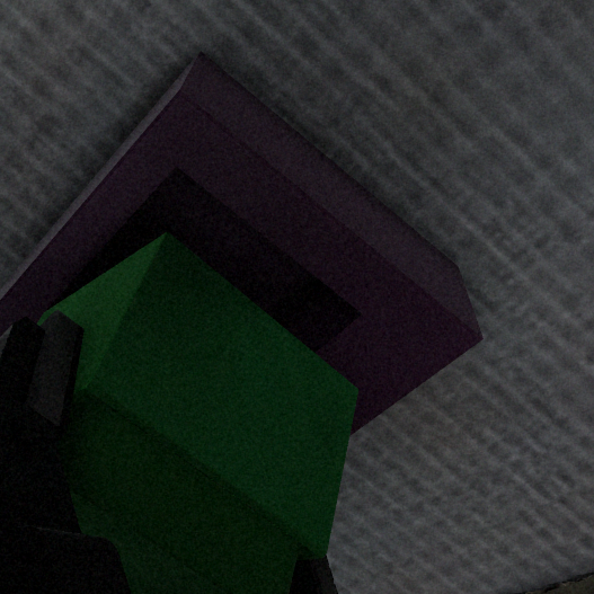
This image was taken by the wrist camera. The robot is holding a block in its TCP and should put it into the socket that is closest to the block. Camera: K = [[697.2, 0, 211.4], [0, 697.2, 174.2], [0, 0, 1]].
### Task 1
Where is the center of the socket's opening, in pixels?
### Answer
(198, 312)
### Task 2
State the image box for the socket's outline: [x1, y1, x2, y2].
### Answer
[45, 166, 362, 432]
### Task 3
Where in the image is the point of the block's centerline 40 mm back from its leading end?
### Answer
(127, 503)
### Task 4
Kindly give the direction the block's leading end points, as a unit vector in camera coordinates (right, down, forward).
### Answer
[0.31, -0.64, 0.70]
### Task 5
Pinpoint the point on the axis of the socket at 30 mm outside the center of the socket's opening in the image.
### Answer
(179, 390)
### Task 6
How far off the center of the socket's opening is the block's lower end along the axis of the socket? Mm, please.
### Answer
14.4 mm
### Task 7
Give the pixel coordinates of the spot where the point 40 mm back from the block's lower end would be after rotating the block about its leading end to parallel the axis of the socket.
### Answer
(160, 478)
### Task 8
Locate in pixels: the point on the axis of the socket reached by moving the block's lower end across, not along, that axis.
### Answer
(190, 346)
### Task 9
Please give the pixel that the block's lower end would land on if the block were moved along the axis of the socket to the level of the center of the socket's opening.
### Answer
(199, 313)
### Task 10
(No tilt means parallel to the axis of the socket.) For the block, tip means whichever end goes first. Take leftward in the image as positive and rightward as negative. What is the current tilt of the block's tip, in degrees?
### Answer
-8°
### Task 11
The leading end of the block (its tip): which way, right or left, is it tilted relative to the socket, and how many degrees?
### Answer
Right, 8°
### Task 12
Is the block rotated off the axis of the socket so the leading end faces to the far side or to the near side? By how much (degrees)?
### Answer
Near side, 19 degrees
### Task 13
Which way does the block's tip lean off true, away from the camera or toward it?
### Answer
Toward
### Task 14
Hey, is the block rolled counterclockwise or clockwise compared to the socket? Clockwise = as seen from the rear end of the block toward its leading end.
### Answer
Clockwise
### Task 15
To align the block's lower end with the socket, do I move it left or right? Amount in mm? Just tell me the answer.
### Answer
Left, 0.3 mm
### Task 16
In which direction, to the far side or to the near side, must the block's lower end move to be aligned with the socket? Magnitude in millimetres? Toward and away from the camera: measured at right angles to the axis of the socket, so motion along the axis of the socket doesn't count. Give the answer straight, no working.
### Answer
Near side, 0.5 mm
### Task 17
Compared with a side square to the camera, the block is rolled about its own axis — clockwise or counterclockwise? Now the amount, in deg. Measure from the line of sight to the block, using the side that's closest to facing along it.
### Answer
Clockwise, 26 degrees
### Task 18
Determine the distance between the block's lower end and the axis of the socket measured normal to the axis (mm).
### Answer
0.6 mm
